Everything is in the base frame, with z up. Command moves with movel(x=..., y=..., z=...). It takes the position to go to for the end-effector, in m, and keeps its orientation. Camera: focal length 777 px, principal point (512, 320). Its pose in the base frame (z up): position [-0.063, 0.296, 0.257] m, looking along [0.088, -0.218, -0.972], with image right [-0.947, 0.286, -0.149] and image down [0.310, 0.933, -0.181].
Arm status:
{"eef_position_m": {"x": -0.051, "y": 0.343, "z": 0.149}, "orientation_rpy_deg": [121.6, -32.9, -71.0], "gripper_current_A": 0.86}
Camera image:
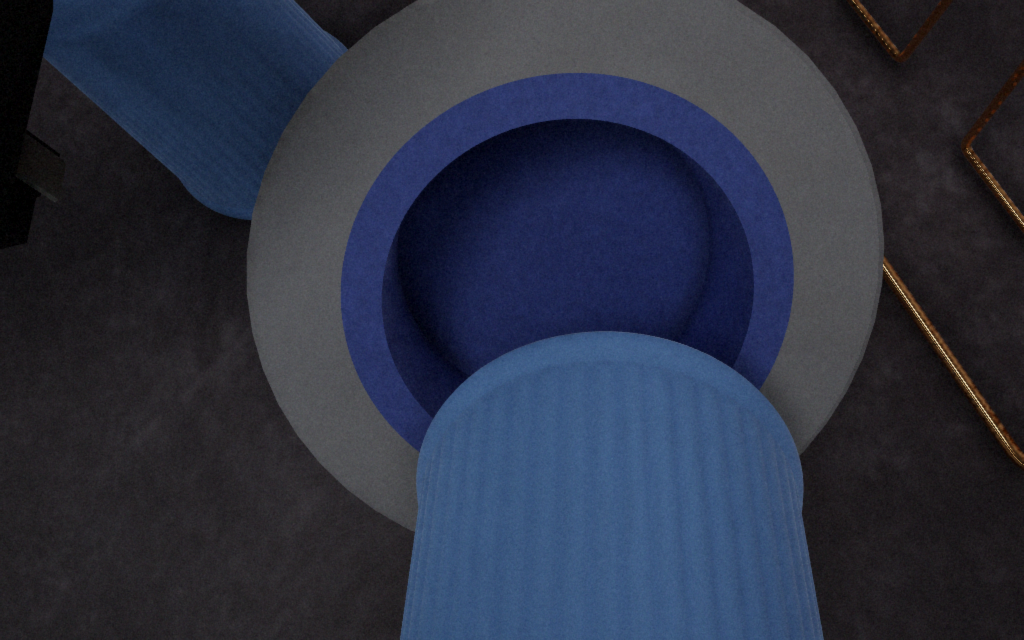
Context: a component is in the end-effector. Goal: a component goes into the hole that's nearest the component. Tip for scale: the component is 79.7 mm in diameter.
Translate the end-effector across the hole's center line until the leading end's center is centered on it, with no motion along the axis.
movel(x=-0.056, y=0.315, z=0.168)
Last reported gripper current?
0.86 A
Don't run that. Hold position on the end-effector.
movel(x=-0.051, y=0.343, z=0.149)
